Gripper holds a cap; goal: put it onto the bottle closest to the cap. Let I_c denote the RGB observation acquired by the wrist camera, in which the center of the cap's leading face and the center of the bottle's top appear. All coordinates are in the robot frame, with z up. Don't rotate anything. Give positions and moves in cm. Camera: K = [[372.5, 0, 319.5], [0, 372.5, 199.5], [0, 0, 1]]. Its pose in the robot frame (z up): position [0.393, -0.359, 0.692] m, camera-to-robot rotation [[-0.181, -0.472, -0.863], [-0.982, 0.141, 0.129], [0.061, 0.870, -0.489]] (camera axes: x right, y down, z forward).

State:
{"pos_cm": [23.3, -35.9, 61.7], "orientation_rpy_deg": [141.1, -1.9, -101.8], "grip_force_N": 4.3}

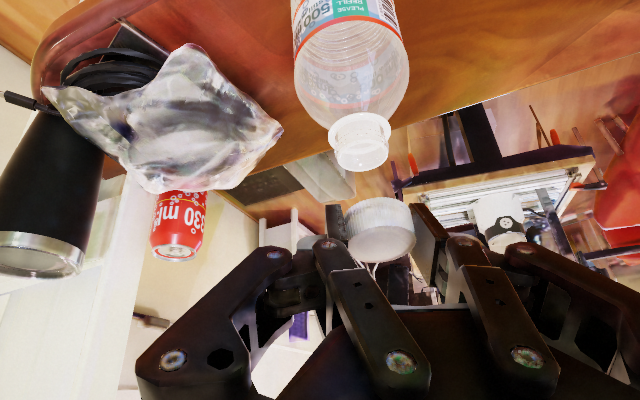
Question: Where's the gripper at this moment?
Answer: [23.3, -35.9, 61.7]
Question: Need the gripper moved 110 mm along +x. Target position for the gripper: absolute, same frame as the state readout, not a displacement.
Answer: [34.3, -35.9, 61.7]
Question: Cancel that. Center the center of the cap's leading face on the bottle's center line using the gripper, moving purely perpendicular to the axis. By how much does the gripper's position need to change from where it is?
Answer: [0.0, 0.2, 0.0]
